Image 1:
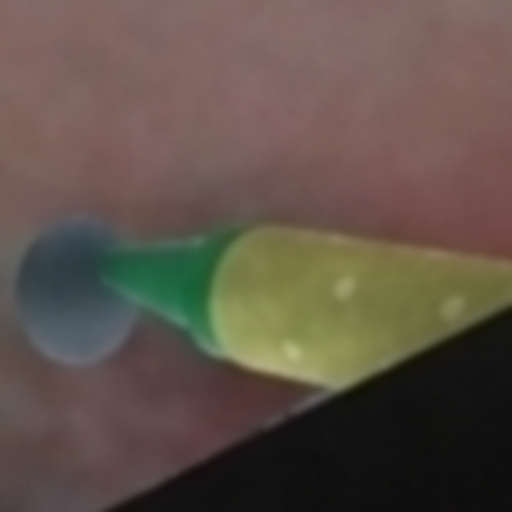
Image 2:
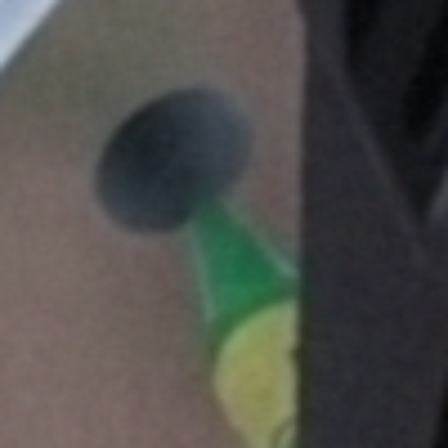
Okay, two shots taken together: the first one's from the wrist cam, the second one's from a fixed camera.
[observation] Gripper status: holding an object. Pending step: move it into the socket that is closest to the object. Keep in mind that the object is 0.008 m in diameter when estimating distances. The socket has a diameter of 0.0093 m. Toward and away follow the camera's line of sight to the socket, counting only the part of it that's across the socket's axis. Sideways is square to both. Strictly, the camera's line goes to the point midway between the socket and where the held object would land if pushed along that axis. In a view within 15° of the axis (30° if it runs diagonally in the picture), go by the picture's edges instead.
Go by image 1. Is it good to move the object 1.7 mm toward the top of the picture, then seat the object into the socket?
No. That move goes the wrong way. Swing the object's rear end 5° toward the top of the picture and 7° toward the viewer, pivoting on its leading end. Move the object 1.7 mm toward the bottom of the picture. Then slide it straight in.
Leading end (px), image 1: (107, 265)
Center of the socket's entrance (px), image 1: (80, 290)
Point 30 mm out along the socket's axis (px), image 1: (394, 314)
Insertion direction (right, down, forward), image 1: [-0.58, 0.00, 0.82]
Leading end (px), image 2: (207, 213)
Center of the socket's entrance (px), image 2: (173, 161)
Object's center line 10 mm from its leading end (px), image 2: (265, 320)
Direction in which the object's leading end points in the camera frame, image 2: [-0.29, -0.57, 0.77]
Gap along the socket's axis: 3.0 mm
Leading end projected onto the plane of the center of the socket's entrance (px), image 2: (182, 181)
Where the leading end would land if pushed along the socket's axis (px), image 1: (82, 264)
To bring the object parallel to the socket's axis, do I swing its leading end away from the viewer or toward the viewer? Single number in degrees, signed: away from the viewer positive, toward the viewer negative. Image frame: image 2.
-6
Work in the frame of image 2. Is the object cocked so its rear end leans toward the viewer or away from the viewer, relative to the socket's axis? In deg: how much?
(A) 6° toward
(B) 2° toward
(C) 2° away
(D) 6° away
A
